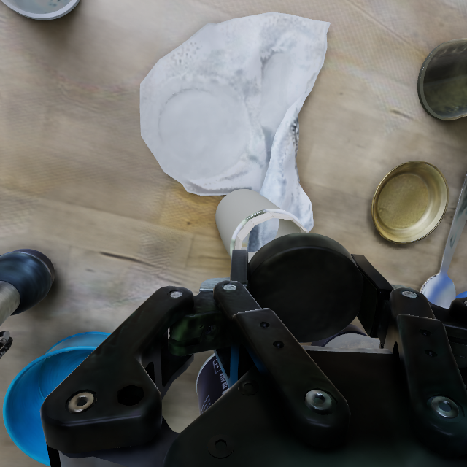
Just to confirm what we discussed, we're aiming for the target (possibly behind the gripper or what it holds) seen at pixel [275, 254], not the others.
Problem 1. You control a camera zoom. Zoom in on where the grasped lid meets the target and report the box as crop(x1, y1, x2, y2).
crop(200, 200, 380, 380)
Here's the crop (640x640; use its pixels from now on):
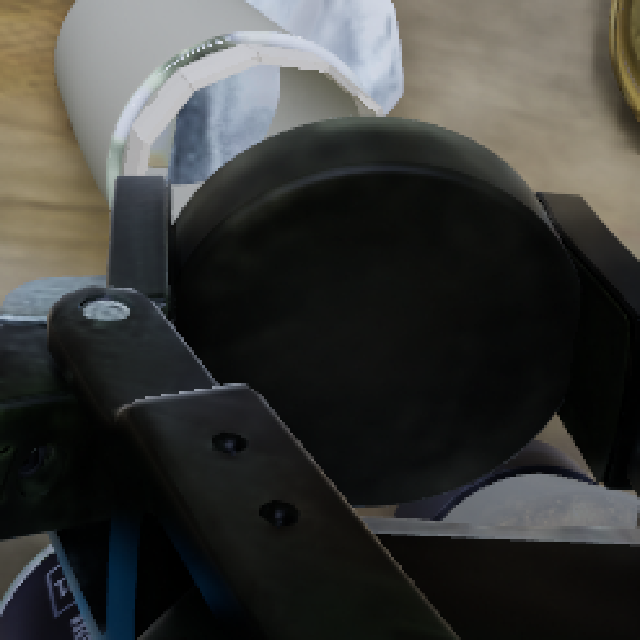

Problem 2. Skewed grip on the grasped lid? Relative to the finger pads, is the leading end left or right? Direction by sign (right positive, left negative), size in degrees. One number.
0

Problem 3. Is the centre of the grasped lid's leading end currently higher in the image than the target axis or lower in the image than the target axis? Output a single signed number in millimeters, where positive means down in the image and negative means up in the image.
0.3

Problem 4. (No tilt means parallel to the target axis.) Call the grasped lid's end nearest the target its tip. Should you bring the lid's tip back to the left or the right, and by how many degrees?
The left, 11°

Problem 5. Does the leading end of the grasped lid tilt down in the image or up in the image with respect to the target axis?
Up

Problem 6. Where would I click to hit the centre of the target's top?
[268, 192]

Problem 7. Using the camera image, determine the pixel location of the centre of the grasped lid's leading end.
[354, 289]

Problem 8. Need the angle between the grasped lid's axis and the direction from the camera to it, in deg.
35 degrees

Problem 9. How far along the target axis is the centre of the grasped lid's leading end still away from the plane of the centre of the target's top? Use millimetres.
39.3 mm

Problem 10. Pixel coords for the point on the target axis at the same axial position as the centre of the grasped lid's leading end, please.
[358, 286]

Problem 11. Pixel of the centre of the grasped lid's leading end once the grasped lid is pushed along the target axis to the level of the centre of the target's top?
[265, 194]
